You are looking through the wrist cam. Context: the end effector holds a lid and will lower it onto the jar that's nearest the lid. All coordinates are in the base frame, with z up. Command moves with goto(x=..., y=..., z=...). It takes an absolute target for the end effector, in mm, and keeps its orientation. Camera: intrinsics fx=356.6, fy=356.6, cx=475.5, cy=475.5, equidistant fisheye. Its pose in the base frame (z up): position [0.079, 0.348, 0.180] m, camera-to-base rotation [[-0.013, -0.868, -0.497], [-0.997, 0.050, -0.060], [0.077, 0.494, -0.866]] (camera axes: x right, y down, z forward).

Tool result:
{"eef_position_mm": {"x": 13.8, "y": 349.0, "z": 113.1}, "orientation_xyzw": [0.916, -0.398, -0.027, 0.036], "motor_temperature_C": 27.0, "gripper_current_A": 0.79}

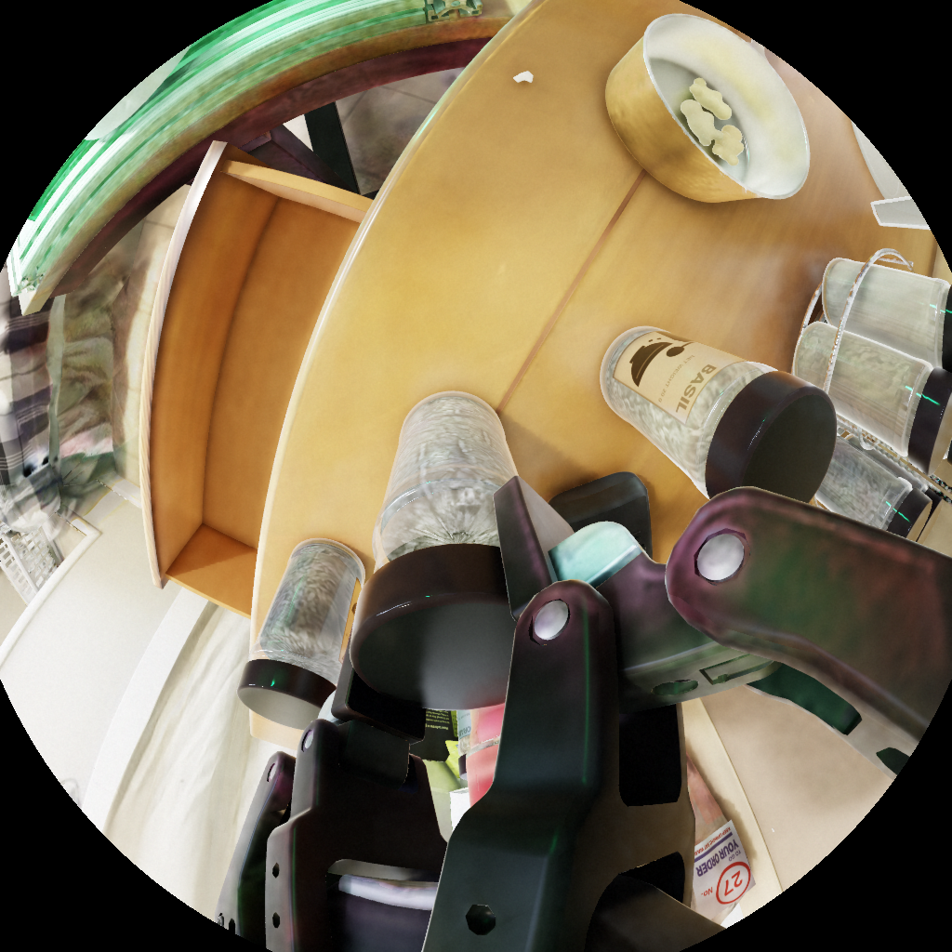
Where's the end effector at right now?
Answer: {"x": 13.8, "y": 349.0, "z": 113.1}

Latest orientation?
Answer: [0.916, -0.398, -0.027, 0.036]

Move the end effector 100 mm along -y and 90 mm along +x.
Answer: goto(x=103.8, y=249.0, z=113.1)

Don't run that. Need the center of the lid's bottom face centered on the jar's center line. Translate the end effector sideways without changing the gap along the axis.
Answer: goto(x=15.9, y=348.6, z=113.1)
